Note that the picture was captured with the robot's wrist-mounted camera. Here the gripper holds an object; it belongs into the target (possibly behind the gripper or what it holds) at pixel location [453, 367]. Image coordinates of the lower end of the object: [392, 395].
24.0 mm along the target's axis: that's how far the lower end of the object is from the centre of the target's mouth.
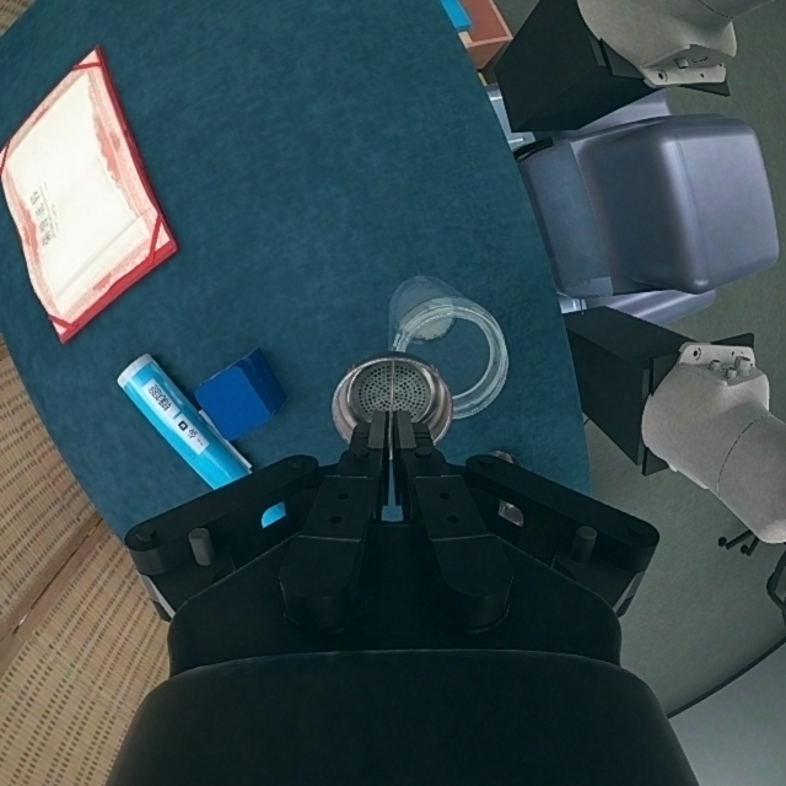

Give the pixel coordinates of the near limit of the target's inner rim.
[441, 319]
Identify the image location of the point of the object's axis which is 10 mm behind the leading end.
[392, 407]
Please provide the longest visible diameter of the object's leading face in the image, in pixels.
95 px
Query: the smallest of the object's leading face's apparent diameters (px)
82 px
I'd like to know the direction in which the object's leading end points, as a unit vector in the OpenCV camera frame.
[-0.02, -0.50, 0.87]
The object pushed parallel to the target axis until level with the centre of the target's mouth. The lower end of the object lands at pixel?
[391, 378]
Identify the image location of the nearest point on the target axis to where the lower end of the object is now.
[462, 383]
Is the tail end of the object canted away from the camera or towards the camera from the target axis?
away
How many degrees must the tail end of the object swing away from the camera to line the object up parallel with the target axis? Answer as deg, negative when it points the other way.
-8
